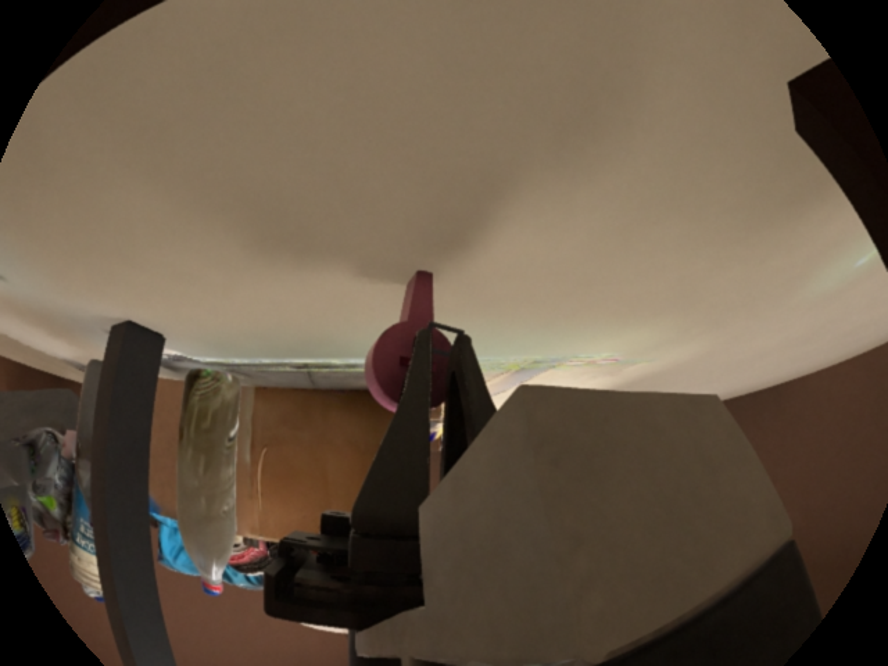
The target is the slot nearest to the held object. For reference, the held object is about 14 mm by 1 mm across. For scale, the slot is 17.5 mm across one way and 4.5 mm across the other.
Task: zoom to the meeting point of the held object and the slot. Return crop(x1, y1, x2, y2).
crop(370, 280, 510, 420)
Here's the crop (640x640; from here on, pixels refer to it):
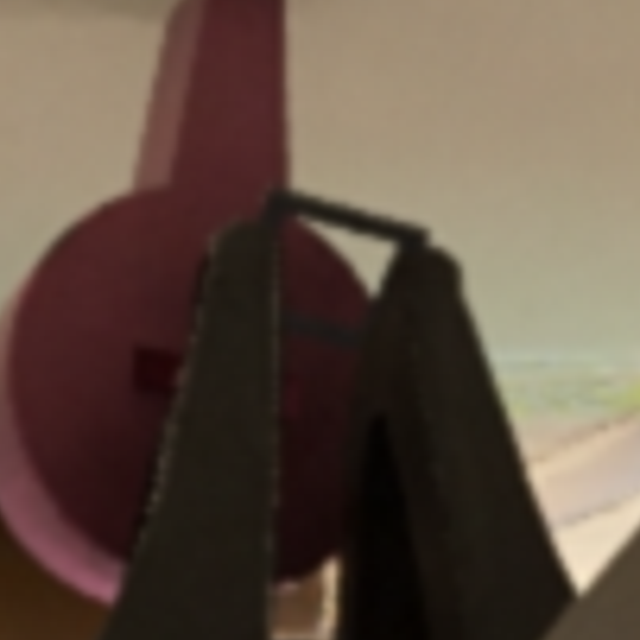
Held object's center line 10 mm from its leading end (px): (325, 271)
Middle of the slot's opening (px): (217, 382)
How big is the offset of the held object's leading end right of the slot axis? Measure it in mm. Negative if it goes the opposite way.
4.1
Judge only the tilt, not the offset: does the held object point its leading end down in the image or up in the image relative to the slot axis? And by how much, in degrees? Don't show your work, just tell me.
14.8° down
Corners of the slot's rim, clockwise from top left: (135, 344), (299, 375), (297, 418), (131, 389)
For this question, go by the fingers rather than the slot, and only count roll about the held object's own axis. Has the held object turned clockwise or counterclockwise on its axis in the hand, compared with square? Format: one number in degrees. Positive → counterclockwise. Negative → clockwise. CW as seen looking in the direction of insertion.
-9.7
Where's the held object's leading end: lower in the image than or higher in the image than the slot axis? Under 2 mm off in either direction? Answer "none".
Higher
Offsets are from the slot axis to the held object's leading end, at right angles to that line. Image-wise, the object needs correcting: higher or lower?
Lower
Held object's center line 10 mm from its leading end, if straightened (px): (348, 300)
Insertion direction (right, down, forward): [-0.43, 0.32, 0.84]
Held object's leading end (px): (301, 331)
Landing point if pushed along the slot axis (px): (255, 361)
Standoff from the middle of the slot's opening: 11.1 mm
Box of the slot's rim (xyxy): [131, 344, 299, 418]
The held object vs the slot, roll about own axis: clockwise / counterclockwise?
Clockwise
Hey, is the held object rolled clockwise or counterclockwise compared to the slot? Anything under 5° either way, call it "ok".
Clockwise
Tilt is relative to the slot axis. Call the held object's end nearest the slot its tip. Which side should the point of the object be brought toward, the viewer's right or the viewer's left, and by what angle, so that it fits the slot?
The viewer's left, 11.4°
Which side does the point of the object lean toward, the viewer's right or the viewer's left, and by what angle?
The viewer's right, 11.4°
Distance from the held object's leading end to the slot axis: 4.9 mm
